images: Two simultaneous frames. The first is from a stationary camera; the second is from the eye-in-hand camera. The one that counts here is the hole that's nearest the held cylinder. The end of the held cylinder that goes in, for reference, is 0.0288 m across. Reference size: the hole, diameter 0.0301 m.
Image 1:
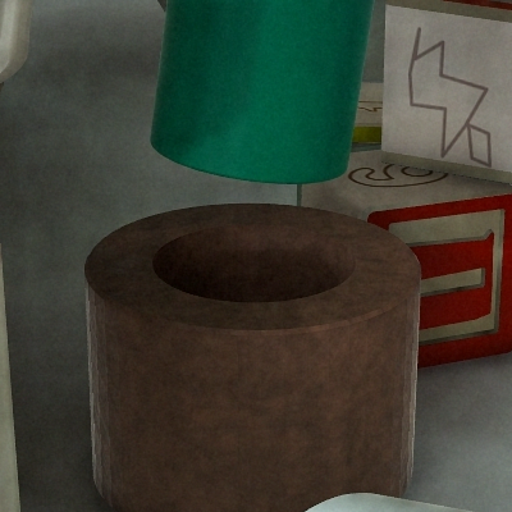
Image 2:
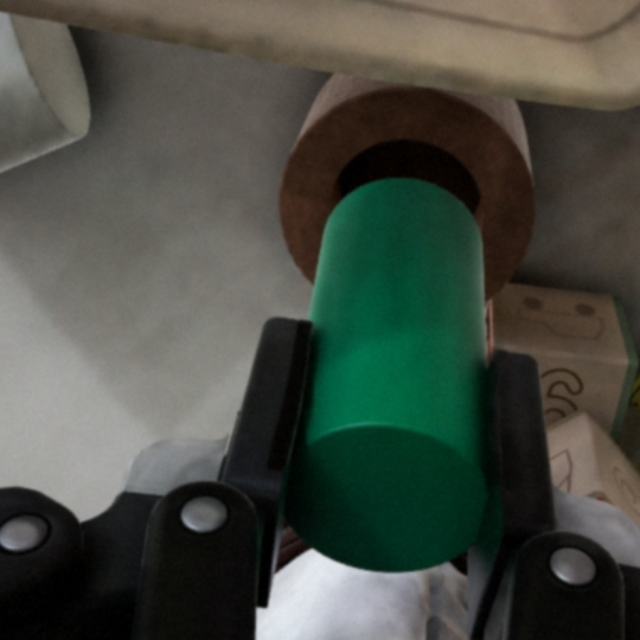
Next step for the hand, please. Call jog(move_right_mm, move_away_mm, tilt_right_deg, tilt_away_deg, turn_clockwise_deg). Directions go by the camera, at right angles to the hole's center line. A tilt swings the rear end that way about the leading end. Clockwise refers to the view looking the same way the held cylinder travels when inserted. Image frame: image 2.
jog(-0.2, 0.8, -2, -8, 0)
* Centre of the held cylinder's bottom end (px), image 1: (249, 155)
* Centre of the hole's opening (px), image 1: (254, 261)
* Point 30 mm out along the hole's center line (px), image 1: (255, 64)
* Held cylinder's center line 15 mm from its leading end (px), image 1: (263, 52)
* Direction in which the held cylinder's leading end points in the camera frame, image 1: [-0.17, 0.92, 0.34]
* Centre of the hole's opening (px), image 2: (405, 214)
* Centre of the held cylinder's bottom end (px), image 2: (402, 247)
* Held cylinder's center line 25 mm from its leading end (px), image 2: (395, 335)
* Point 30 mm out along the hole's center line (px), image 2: (396, 285)
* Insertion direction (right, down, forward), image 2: [0.09, -0.48, 0.87]
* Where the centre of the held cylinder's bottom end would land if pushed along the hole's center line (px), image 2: (407, 211)
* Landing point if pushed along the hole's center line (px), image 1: (249, 261)
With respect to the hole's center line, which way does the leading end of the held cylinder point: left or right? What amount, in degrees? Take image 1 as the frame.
7.3 degrees left
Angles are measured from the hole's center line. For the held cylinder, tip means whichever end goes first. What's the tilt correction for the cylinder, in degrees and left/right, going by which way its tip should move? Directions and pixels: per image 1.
7.3° right
